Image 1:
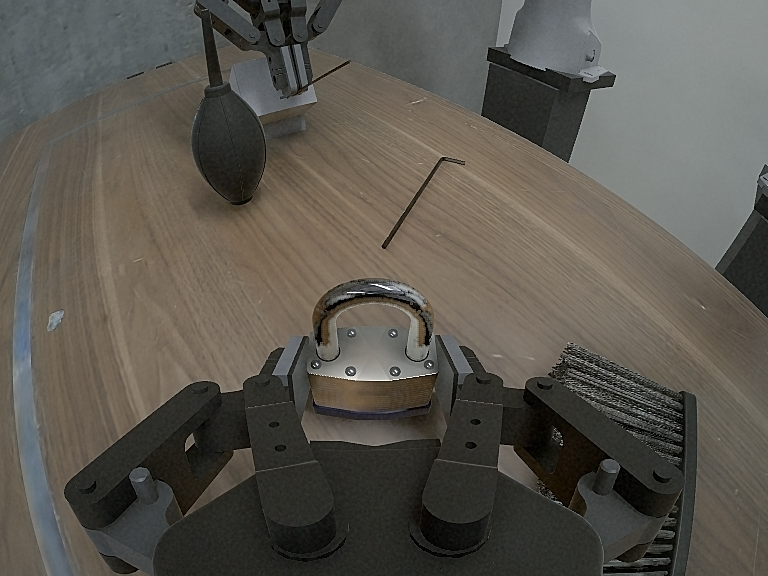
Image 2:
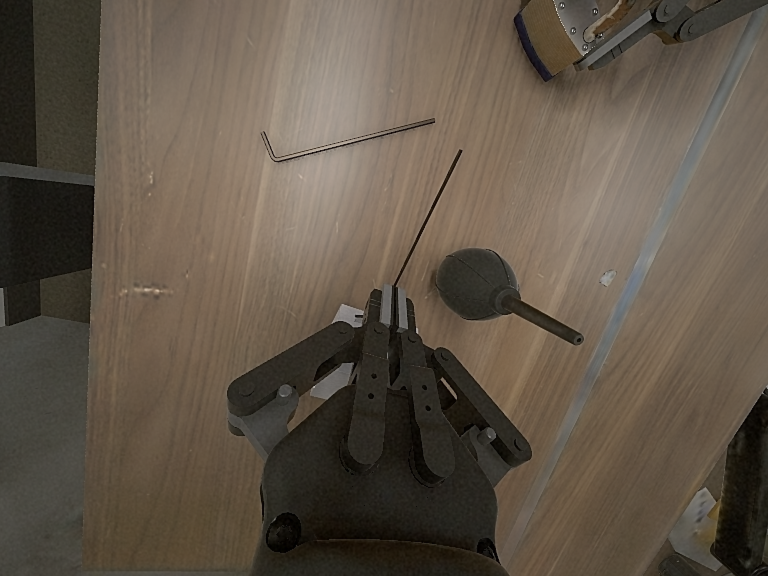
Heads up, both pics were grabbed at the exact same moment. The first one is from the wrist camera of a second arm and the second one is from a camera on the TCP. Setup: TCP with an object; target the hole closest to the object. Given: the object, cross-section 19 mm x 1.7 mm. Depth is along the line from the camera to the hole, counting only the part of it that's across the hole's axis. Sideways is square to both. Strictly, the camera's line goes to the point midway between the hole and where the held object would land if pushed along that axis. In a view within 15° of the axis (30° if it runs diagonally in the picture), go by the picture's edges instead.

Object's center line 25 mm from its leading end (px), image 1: (305, 87)
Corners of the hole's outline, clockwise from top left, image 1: (279, 96), (301, 91), (301, 94), (280, 99)

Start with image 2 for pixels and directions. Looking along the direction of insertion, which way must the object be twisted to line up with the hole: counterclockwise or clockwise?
clockwise

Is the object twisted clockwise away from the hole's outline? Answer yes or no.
No

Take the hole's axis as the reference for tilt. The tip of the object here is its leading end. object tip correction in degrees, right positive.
-6

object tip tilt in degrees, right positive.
6
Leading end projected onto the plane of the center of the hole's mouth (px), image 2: (364, 322)
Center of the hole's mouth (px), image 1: (290, 95)
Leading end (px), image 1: (295, 93)
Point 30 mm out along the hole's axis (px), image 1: (299, 85)

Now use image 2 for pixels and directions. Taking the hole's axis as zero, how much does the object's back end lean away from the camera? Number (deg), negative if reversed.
4

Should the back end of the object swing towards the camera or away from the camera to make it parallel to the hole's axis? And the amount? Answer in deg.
4° towards
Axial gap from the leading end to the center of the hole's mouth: 5.9 mm
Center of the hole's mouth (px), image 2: (367, 324)
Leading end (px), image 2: (367, 318)

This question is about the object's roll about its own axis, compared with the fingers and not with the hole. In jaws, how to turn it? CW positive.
+17°
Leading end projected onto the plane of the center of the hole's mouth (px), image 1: (293, 95)
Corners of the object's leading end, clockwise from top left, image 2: (354, 316), (378, 317), (379, 319), (354, 318)
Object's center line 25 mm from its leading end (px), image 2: (378, 293)

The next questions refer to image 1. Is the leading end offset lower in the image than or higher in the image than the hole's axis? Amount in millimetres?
0.3 mm higher

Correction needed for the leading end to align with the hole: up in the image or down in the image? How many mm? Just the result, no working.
0.3 mm down
